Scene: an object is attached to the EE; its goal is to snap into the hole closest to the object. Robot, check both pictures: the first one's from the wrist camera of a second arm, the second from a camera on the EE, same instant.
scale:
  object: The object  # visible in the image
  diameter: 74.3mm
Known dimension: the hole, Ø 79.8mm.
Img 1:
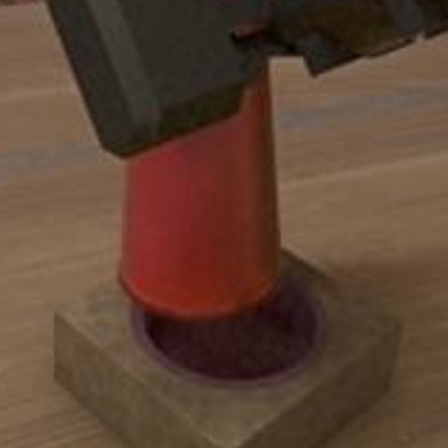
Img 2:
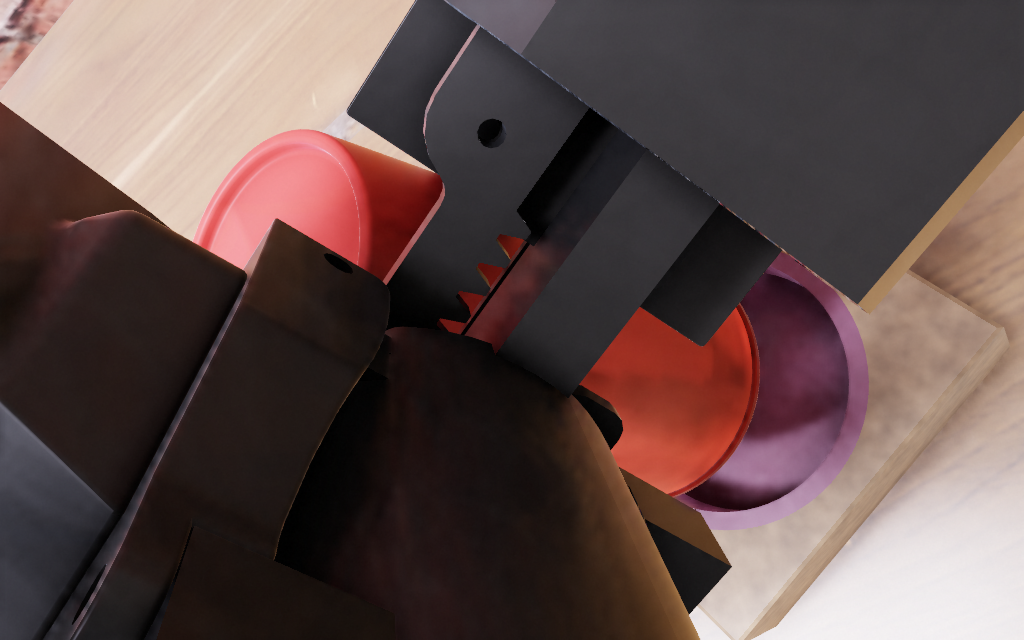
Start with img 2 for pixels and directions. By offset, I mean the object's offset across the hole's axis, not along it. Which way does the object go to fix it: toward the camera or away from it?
Toward the camera, 14 mm.

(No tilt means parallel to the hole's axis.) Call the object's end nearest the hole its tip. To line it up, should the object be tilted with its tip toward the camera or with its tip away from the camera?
Tilt it 5° with its tip away from the camera.

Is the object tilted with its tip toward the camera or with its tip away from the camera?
It's tilted 5° with its tip toward the camera.

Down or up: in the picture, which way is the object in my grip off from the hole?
down
